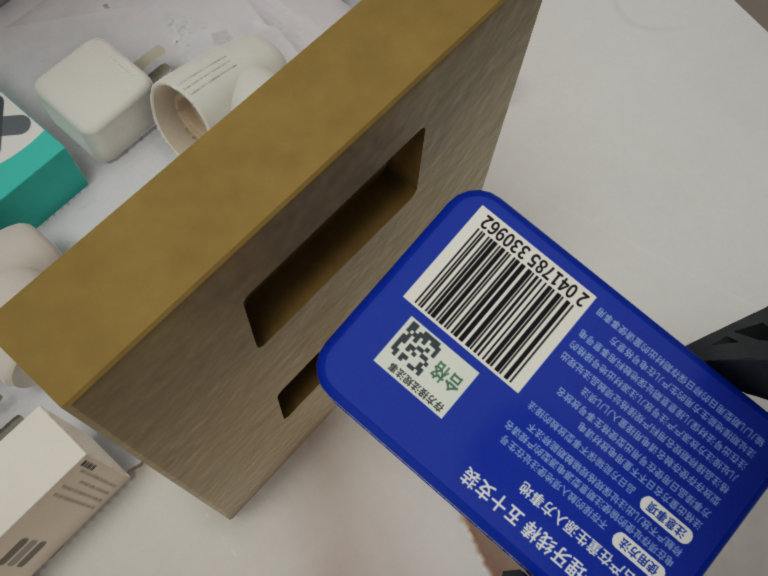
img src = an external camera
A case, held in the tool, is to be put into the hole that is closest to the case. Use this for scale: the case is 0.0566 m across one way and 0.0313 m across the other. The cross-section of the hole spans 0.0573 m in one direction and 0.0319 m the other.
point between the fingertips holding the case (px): (607, 471)
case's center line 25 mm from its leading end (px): (471, 353)
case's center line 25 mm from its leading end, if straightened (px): (471, 353)
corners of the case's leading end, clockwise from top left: (461, 182), (450, 222), (320, 370), (308, 357)

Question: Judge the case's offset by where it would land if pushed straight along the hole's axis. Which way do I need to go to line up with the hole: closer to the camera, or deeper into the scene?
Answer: Closer to the camera.

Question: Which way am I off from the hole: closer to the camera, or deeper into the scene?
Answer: Deeper into the scene.

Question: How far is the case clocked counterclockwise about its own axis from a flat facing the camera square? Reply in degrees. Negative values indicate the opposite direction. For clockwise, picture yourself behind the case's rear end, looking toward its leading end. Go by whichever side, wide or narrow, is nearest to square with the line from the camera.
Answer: -8.8

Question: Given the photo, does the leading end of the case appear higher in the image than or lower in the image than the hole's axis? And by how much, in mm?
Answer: lower, 0.6 mm
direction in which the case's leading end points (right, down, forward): [-0.76, -0.64, 0.13]
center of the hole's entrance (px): (340, 240)
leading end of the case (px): (386, 282)

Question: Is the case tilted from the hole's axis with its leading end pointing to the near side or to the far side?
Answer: near side
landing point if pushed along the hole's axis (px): (341, 245)

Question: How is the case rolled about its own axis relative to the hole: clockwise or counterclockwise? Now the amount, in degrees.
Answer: counterclockwise, 9.7°
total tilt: 5.4°
